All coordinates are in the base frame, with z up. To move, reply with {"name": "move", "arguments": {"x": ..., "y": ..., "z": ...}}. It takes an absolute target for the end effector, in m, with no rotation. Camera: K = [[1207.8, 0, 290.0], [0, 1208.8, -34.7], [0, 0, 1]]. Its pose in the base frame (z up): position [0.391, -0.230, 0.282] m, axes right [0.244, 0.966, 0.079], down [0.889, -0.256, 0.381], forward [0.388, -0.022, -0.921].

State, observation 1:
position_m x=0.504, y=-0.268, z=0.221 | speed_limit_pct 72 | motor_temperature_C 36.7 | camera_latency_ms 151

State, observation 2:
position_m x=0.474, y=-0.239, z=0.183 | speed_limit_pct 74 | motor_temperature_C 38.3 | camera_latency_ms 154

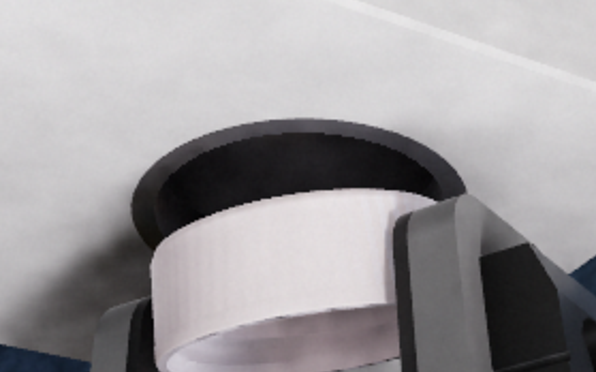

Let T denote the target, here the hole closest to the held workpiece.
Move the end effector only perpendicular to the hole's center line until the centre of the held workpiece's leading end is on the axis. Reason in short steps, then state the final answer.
Now at x=0.474, y=-0.239, z=0.183
Move by x=0.006, y=-0.001, z=-0.003
x: 0.474 + 0.006 = 0.480
y: -0.239 - 0.001 = -0.240
z: 0.183 - 0.003 = 0.180
=> {"name": "move", "arguments": {"x": 0.480, "y": -0.240, "z": 0.180}}
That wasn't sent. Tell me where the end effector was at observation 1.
x=0.504, y=-0.268, z=0.221
